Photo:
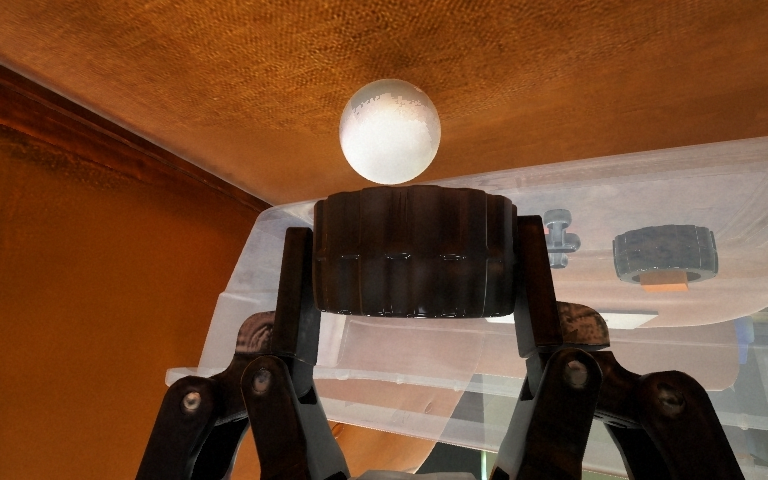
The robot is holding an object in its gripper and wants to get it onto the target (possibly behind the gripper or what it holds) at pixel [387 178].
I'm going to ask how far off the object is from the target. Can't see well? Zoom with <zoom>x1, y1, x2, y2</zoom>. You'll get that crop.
<zoom>250, 80, 590, 420</zoom>
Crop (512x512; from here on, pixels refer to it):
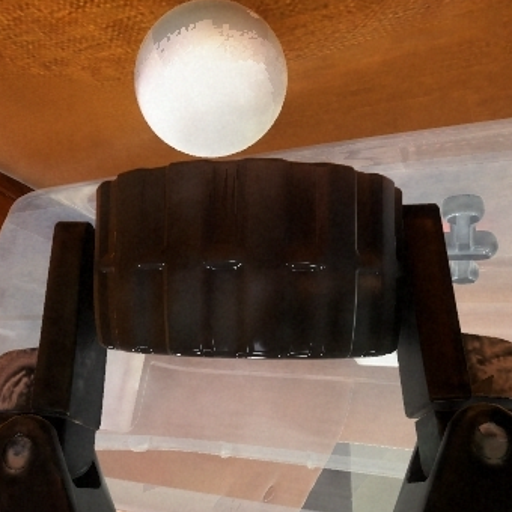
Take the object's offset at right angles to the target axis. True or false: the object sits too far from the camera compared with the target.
False
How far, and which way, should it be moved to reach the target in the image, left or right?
9 mm left
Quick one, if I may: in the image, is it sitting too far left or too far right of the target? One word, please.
right
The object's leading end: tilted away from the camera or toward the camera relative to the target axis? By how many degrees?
Toward, 10.5 degrees
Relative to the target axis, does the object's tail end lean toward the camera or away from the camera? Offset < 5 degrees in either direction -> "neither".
Away
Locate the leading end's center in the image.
x=245, y=195
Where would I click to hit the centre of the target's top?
x=207, y=147
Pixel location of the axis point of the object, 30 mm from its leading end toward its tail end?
x=244, y=341
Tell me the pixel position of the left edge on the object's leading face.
x=99, y=193
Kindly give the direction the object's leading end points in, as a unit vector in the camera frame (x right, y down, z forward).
[0.02, -0.99, 0.13]
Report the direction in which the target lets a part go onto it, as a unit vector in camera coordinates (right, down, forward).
[0.04, -0.95, 0.30]
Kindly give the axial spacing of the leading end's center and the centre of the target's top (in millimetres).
15 mm
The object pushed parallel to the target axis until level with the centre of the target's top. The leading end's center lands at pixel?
x=246, y=129
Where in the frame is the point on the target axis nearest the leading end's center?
x=205, y=209
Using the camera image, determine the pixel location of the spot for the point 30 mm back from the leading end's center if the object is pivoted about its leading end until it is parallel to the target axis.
x=243, y=340
